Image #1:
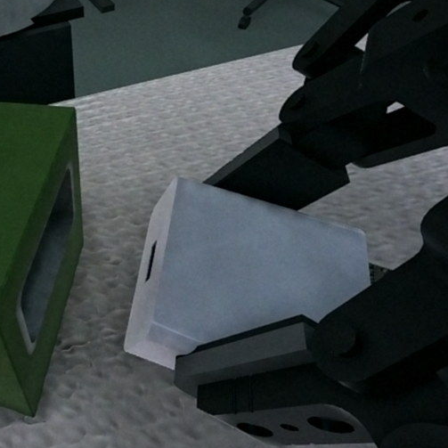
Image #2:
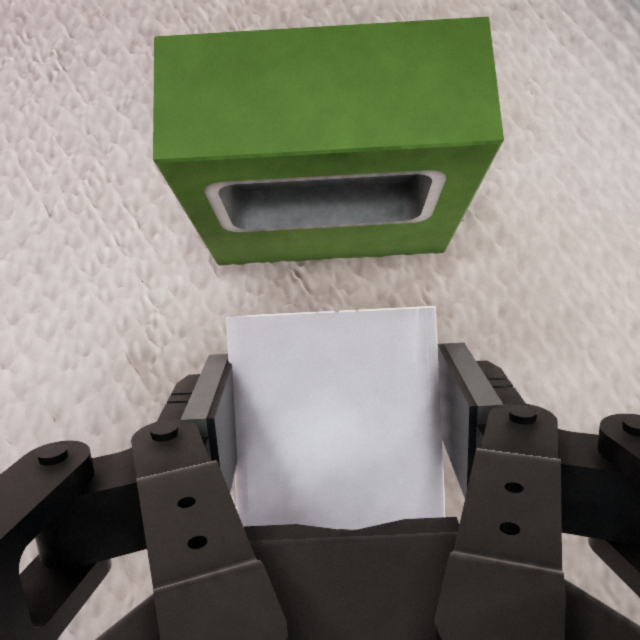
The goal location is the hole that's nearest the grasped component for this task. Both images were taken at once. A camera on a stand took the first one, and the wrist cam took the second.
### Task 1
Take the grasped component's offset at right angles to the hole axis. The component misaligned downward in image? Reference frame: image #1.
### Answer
No
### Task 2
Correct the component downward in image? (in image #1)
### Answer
Yes
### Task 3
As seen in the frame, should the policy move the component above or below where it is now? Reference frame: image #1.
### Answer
Below
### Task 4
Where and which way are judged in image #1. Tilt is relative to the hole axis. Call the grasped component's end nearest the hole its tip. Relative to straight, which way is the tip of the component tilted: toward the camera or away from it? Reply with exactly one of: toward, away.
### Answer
toward
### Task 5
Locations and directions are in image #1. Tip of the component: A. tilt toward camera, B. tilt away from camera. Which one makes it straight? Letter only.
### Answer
B
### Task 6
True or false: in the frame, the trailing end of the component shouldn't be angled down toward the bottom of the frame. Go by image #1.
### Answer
True
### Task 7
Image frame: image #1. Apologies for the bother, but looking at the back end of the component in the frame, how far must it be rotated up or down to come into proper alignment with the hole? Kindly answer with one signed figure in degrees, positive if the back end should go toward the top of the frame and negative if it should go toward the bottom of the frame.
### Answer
+8°
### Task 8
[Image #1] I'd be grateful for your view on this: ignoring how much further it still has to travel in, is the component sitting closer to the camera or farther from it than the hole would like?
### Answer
closer
